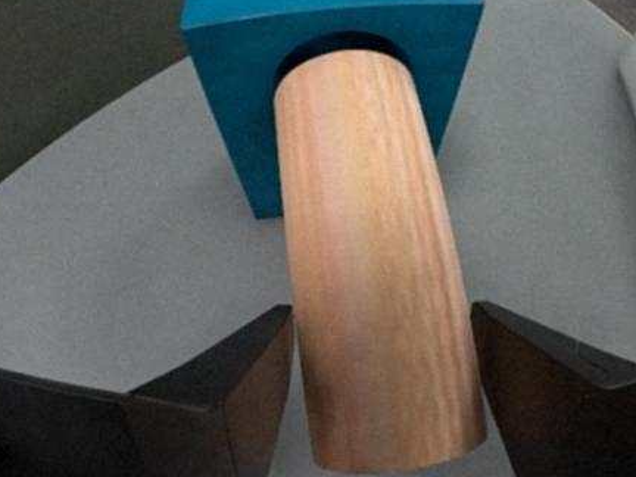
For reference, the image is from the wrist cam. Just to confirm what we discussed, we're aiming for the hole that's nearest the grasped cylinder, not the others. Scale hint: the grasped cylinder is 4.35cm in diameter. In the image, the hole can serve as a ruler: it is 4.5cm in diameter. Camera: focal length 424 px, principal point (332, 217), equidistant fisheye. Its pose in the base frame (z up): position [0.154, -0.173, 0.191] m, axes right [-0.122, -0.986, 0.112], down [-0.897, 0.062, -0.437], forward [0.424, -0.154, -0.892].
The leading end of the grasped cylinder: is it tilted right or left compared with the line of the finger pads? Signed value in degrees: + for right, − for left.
-7.7
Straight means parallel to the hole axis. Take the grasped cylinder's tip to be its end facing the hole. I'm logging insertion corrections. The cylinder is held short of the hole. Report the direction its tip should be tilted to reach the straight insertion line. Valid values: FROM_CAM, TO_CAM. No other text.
FROM_CAM
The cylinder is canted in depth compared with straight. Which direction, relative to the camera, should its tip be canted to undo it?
Away from the camera
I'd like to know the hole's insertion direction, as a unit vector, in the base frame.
[1.00, 0.00, 0.00]
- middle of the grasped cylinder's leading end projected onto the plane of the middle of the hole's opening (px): (342, 86)
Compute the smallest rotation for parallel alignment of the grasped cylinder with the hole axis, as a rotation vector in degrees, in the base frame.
[0, 5, -1]
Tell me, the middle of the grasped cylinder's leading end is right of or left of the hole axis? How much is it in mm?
left, 0.4 mm
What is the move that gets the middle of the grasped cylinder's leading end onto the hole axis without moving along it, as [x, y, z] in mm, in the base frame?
[0.0, -0.3, 0.3]
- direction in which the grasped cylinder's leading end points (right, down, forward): [-0.13, -0.93, 0.34]
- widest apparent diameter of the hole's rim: 142 px
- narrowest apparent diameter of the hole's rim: 95 px
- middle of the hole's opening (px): (343, 85)
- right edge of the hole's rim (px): (412, 73)
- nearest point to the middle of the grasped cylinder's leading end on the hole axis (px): (345, 95)
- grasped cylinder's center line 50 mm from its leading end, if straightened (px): (371, 246)
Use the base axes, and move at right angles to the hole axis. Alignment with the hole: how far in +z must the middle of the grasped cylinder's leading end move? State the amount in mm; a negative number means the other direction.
0.3
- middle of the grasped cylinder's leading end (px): (344, 96)
